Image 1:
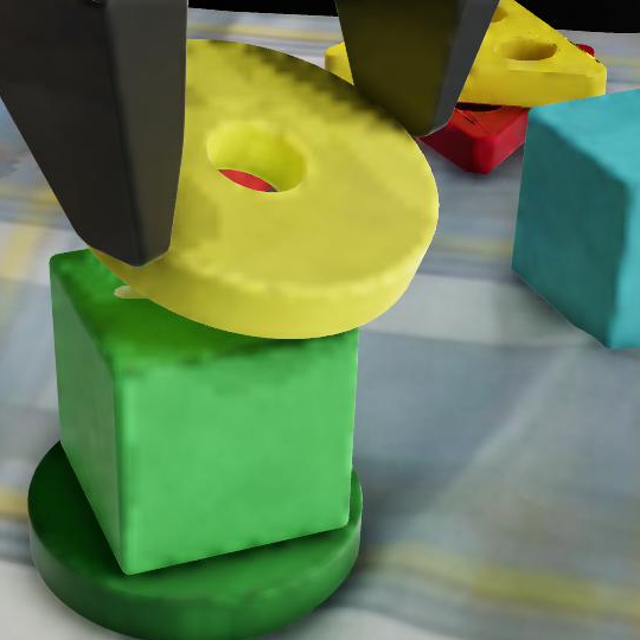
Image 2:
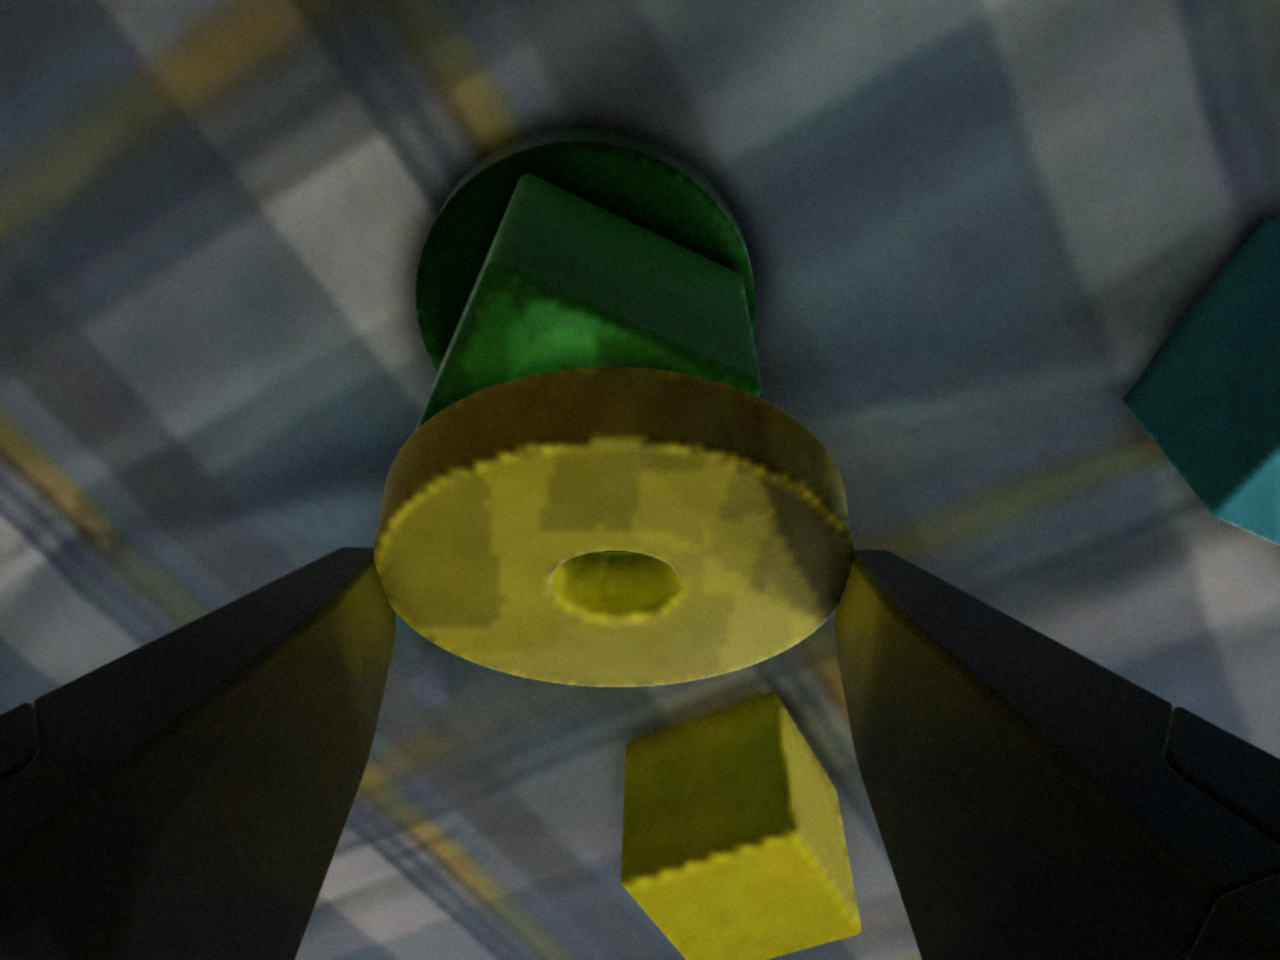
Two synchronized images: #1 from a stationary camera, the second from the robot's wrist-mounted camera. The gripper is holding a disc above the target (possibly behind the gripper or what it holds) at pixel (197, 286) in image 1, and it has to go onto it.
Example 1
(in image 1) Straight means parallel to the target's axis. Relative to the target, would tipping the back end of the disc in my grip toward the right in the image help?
No
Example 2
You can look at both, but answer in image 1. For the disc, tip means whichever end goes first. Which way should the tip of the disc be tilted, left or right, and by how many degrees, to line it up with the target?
Right, 15.2 degrees
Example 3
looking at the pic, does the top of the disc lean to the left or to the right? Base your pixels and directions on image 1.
right
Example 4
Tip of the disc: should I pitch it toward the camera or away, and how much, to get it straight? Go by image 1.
Toward, 13.6°
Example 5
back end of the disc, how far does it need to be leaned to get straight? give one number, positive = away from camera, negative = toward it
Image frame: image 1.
+13.6°
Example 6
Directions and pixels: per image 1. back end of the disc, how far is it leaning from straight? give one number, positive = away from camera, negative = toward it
-13.6°
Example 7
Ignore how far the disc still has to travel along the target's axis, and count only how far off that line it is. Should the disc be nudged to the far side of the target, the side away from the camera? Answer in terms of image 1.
No
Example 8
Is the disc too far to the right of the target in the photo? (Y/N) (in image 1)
Y
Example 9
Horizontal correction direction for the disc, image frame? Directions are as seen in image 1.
left
